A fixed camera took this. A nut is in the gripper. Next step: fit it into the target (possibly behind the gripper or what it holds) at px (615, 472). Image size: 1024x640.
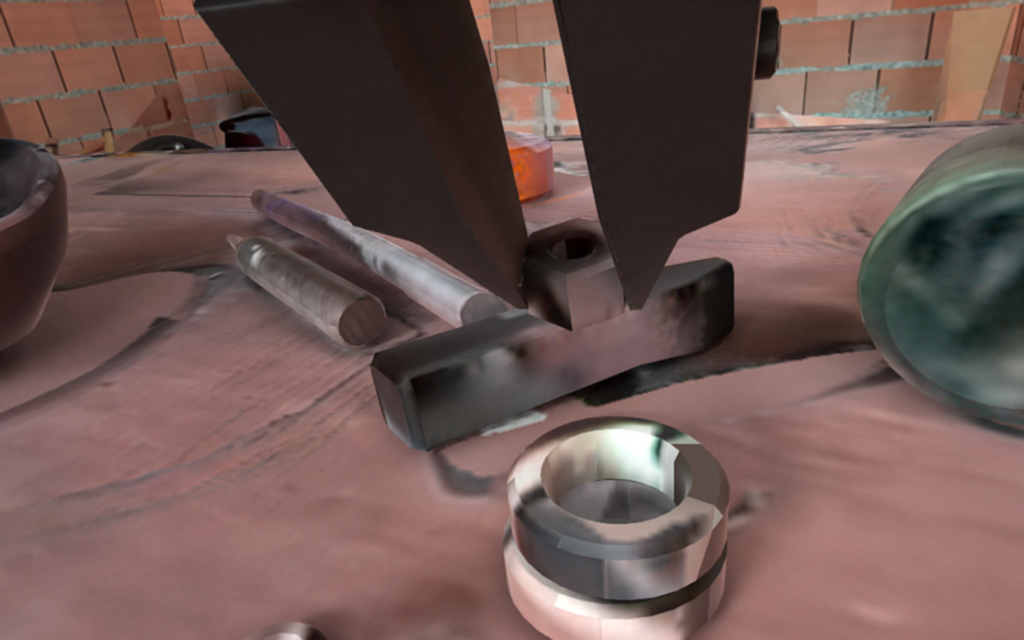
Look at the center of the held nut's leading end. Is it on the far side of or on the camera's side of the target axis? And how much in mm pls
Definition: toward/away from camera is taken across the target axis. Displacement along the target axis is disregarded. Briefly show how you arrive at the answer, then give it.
Leading end at (579, 300), target at (615, 472)
Gap along the axis ≈ 33.9 mm
Pushed straight in, it lands at (589, 483)
Its miss has a component of 11.5 px towards the camera
Scale that way ≈ 3.72 px/mm
Offset = 11.5 / 3.72 = 3.1 mm
=> 3.1 mm to the camera's side

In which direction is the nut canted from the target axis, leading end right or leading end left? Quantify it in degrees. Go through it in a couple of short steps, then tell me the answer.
Leading end at (579, 300)
10 mm back along its center line: (572, 244)
If it were straight, that would be at (575, 235)
The difference has a component of 3.1 px left
At about 7.14 px/mm, that's 3.1 / 7.14 = 0.4 mm
Its top leans asin(0.4 / 10) = 2° that way, so its leading end points right
=> 2° right

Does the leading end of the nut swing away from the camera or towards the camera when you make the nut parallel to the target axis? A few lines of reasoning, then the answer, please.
If it were straight, the nut would be seen about 67° from end-on
It's seen about 52° from end-on
Its top leans 67 - 52 = 15° towards the camera, so its leading end points away from the camera
=> towards
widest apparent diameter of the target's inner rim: 149 px
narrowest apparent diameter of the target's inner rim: 92 px
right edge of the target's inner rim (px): (690, 471)
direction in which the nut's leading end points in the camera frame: [0.16, 0.76, 0.62]
